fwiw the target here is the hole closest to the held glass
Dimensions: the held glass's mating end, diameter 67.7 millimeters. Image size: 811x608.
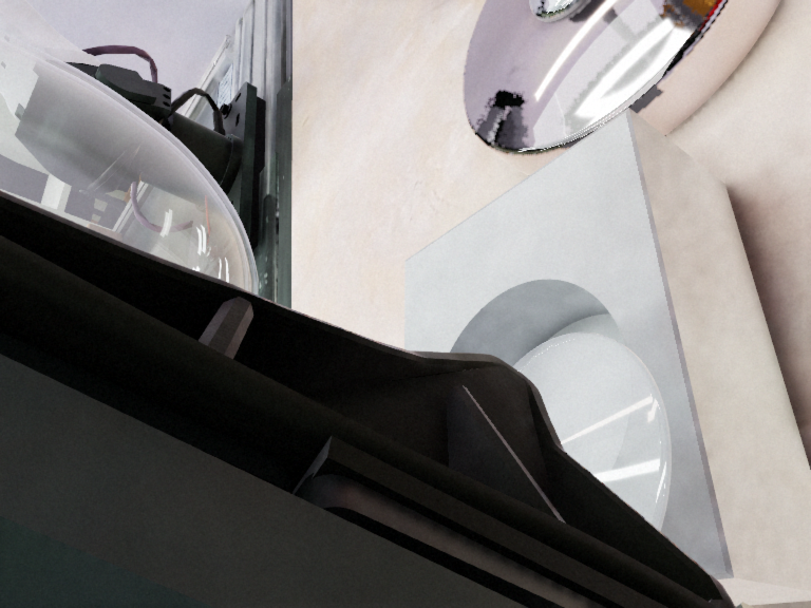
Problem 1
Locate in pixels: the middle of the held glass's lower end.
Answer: (546, 481)
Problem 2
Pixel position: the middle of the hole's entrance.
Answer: (515, 403)
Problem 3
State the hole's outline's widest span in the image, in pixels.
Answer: 268 px
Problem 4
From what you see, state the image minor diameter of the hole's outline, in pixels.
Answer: 194 px
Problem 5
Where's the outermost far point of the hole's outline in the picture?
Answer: (437, 384)
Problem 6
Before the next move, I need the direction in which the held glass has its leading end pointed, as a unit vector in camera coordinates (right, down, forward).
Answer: [0.85, 0.38, 0.36]
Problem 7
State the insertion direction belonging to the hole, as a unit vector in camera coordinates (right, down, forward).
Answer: [0.78, 0.31, 0.54]
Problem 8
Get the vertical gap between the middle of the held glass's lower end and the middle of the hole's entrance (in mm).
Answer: 11.6 mm
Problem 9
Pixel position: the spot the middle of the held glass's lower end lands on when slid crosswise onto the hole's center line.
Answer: (484, 393)
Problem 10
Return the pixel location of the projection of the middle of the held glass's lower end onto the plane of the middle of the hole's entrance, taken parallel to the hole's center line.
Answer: (580, 490)
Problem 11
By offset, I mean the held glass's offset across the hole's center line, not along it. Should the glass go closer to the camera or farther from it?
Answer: Farther
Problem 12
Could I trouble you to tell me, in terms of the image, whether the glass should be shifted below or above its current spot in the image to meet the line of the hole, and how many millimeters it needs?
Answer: Above, 15.6 mm
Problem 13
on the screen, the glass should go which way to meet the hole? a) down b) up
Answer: b
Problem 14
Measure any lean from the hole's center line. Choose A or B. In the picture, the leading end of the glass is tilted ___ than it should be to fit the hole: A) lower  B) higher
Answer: A
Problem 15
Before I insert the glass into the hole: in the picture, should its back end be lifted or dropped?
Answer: Dropped
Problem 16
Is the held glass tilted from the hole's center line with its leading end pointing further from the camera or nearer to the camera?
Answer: Nearer
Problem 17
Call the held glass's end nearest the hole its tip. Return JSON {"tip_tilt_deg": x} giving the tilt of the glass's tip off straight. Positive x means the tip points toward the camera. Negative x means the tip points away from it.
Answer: {"tip_tilt_deg": 11}
